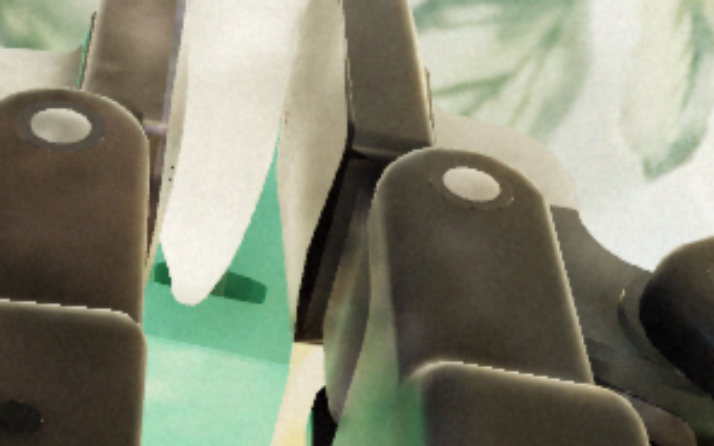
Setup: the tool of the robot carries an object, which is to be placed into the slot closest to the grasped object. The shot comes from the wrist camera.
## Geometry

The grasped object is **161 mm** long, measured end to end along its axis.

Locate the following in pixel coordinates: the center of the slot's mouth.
(210, 280)
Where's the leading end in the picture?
(188, 296)
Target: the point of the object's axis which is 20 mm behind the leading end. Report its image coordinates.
(211, 174)
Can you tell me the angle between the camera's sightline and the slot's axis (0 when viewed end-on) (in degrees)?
51
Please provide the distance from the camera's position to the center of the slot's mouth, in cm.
16.6 cm
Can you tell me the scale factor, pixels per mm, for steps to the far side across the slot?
5.0
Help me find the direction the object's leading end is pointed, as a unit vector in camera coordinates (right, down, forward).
[-0.15, 0.68, 0.72]
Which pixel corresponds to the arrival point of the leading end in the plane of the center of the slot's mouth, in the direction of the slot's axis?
(185, 315)
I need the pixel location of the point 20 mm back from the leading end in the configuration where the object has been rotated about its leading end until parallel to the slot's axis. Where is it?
(212, 159)
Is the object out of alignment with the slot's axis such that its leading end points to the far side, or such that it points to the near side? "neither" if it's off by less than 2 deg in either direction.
Far side
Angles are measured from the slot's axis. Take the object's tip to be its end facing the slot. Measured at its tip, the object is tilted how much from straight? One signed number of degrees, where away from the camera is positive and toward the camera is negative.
+8°
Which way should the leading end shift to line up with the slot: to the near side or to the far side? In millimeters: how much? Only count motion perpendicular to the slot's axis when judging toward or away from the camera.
8 mm to the far side
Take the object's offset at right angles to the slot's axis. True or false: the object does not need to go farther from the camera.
False
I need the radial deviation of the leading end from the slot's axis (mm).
8
